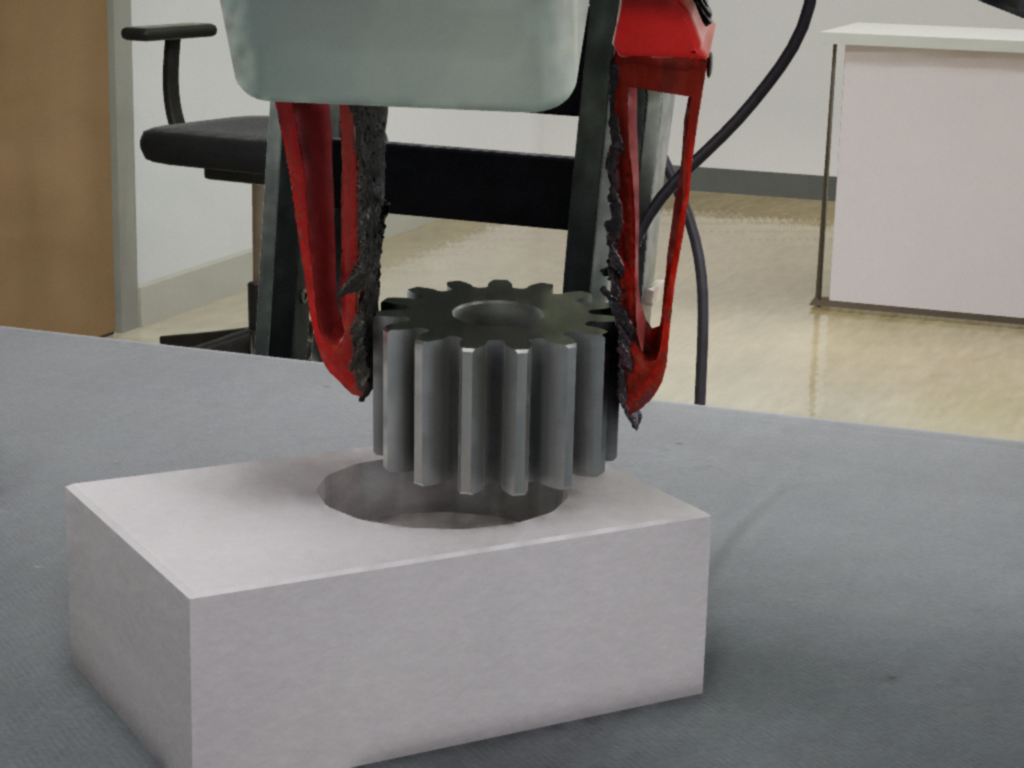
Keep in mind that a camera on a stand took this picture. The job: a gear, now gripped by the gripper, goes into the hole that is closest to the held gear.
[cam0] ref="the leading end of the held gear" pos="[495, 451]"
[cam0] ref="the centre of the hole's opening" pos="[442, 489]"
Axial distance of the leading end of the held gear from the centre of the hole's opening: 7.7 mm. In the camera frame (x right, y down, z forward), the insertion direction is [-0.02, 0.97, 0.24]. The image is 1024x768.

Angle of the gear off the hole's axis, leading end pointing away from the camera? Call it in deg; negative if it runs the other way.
+4.8
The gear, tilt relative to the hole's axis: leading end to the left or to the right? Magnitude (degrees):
right, 0.2°
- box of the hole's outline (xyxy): [316, 455, 566, 528]
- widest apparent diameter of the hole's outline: 250 px
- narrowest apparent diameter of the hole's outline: 74 px
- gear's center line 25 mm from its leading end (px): [497, 313]
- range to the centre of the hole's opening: 34.1 cm
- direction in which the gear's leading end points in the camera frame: [-0.02, 0.95, 0.32]
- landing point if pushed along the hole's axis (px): [494, 493]
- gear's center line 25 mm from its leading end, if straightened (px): [498, 310]
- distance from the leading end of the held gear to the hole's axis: 0.0092 m
